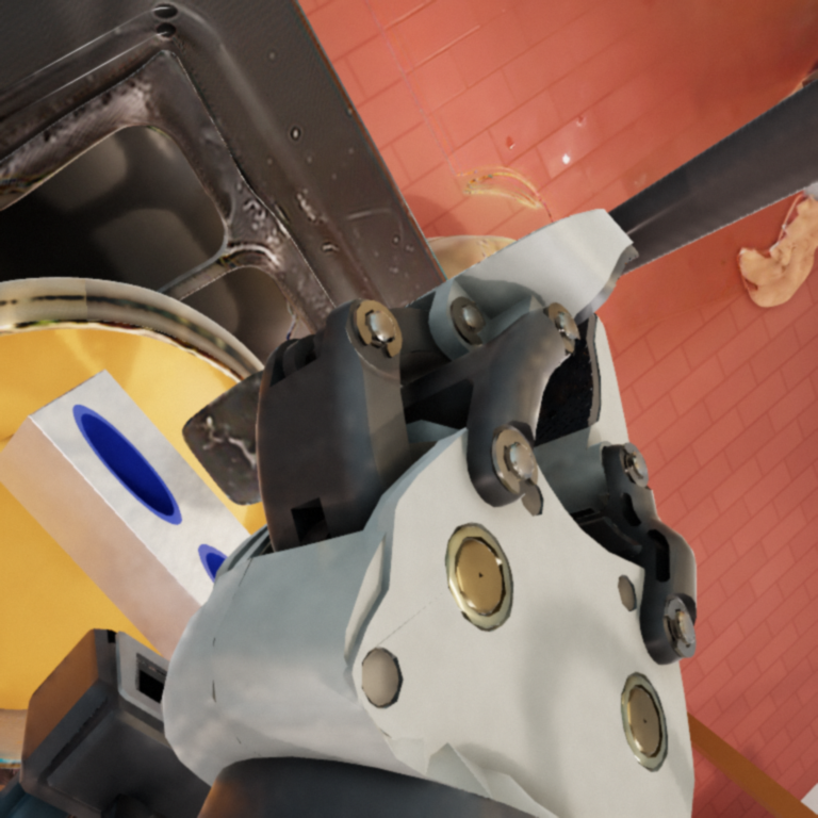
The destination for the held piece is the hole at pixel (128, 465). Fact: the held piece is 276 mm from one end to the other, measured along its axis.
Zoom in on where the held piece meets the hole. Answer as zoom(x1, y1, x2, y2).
zoom(20, 260, 440, 680)
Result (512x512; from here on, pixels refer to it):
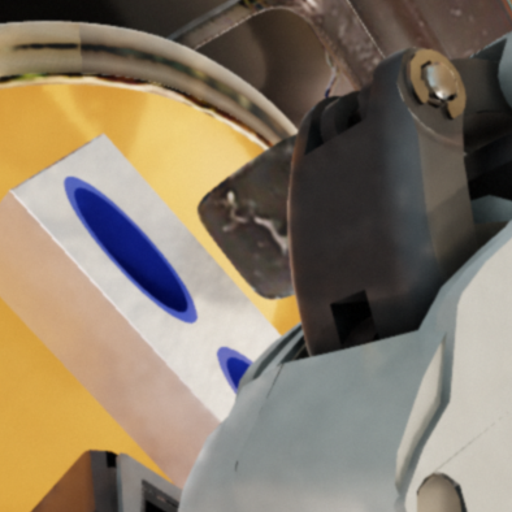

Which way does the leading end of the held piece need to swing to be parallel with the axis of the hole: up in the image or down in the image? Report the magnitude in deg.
up, 3°

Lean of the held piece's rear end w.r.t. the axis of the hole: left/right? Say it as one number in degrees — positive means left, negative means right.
-9

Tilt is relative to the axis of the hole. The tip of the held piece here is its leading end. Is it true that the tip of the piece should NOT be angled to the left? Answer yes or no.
yes
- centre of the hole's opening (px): (131, 250)
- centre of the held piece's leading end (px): (226, 257)
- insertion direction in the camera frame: [-0.63, 0.38, 0.68]
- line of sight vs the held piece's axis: 40°
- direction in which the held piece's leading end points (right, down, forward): [-0.74, 0.37, 0.56]
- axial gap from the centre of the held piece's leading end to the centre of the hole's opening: 5 mm
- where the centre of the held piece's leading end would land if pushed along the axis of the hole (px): (219, 262)
